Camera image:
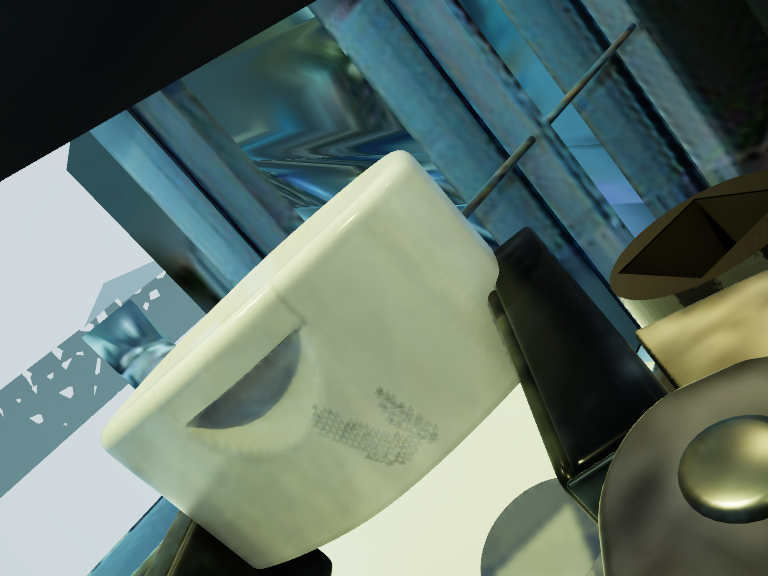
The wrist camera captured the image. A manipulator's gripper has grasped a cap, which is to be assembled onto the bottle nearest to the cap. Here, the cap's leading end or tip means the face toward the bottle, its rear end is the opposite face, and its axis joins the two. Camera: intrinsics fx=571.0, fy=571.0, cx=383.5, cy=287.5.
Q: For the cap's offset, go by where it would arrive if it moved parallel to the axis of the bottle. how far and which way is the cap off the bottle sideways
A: 4.1 mm left

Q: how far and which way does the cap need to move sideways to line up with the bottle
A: 4.1 mm right

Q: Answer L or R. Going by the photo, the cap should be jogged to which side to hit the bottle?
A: R

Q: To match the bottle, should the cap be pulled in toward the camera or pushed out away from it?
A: Pulled in

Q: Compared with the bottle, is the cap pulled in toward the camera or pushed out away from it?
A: Pushed out

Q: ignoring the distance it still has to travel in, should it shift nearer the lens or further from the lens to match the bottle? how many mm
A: nearer the lens, 5.2 mm

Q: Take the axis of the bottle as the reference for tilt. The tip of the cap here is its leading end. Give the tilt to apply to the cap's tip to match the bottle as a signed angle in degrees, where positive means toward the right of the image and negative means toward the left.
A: -3°

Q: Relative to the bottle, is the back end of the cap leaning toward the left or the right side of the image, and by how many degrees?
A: Toward the left side, 3 degrees

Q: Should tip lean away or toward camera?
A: toward

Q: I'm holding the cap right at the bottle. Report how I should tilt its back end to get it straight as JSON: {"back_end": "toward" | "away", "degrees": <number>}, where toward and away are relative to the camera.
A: {"back_end": "away", "degrees": 3}
